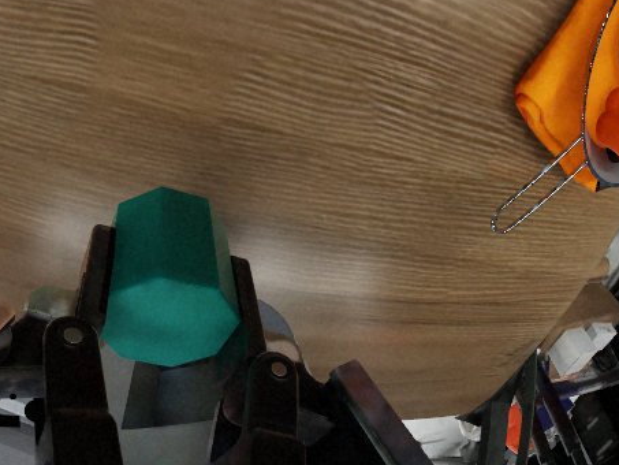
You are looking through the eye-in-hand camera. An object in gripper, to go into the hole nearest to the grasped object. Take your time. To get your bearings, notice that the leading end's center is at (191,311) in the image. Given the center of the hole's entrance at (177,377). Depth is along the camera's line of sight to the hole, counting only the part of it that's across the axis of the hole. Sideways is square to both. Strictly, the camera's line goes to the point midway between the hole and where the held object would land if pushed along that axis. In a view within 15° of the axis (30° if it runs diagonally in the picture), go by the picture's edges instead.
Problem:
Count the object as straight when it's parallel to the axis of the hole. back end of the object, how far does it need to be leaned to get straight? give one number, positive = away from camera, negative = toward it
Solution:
+3°
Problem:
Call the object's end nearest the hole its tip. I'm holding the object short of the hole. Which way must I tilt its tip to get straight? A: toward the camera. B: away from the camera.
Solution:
A
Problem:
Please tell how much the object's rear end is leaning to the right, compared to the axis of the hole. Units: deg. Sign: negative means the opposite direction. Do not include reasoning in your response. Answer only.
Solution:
-3
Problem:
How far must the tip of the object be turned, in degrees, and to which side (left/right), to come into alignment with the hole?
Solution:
3 degrees, left
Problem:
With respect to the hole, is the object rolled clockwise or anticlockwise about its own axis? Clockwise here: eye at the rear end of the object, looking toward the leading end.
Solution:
Anticlockwise
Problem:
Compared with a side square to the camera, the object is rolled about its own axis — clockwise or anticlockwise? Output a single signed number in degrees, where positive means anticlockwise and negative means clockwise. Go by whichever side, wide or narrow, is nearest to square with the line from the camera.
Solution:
-24
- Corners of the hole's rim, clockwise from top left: (138,343), (229,323), (228,417), (120,430)
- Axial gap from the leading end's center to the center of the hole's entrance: 31 mm
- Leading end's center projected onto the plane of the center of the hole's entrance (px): (225,362)
